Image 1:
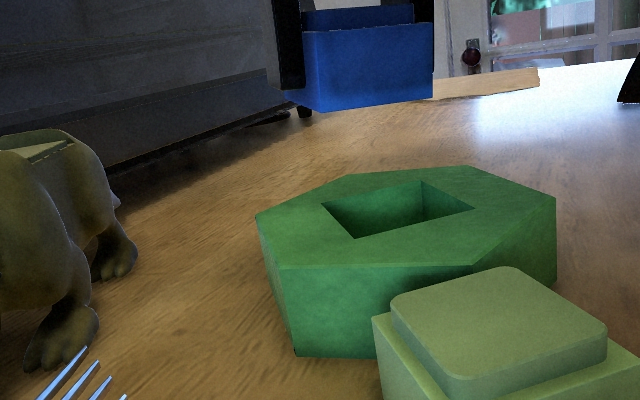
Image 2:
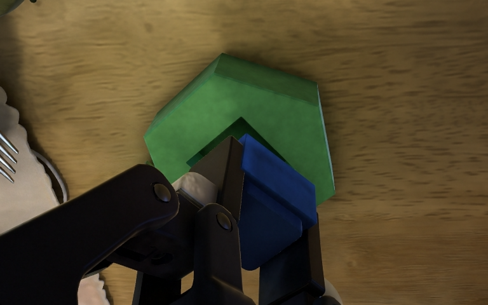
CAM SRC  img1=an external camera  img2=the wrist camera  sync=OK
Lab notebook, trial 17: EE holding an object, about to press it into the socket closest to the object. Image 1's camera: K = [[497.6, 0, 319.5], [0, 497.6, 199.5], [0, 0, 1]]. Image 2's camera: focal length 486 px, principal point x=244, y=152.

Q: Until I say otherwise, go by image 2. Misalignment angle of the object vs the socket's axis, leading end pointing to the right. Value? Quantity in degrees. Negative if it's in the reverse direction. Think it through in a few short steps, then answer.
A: Leading end at x=251, y=185
20 mm back along its center line: x=247, y=225
If it were straight, that would be at x=246, y=220
The difference has a component of 1.5 px to the right
At about 3.11 px/mm, that's 1.5 / 3.11 = 0.5 mm
Its tail end leans asin(0.5 / 20) = 1° that way, so its leading end points to the left
Answer: -1

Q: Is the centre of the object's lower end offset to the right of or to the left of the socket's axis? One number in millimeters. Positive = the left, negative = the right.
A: -5.4

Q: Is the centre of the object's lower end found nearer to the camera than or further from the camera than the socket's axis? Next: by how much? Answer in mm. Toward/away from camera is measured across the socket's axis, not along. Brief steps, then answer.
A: Image 2: leading end at x=251, y=185, socket at x=240, y=166
Image 1: leading end at x=354, y=98, socket at x=391, y=205
Let g be the gap along the axis, d the offset away from image 2's camera, and s the offset to the right in image 2
s ≈ 5.4 mm
In image 2 it looks 6.1 mm out along the axis: 0.53 g + 0.85 d - 0.02 s = 6.1
In image 1 it looks 31.6 mm out along the axis: 0.94 g - 0.17 d + 0.29 s = 31.6
Solving: g = 29.9 mm, d = -11.3 mm
Answer: Nearer, 11.3 mm

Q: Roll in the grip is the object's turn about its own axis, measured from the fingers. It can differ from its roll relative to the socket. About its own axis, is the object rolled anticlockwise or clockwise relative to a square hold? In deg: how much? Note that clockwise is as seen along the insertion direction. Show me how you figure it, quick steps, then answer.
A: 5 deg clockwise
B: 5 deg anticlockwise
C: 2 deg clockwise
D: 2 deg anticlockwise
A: Across its leading end, its midline runs from x=216, y=160 to x=284, y=209
Square in the fingers, that would run from x=219, y=158 to x=281, y=211
So it's rolled about 5° anticlockwise
Answer: B

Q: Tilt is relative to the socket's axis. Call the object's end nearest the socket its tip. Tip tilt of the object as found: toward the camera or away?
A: As found, the tip is tilted 5° toward the camera.
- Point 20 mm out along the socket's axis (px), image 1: x=383, y=136
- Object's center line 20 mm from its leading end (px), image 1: x=350, y=24
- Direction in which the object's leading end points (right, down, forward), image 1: [0.07, 0.94, 0.34]
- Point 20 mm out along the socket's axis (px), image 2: x=235, y=193
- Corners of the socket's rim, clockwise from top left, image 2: x=185, y=162, x=241, y=116, x=296, y=170, x=239, y=211
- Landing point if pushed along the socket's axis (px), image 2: x=257, y=145
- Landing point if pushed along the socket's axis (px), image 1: x=367, y=196
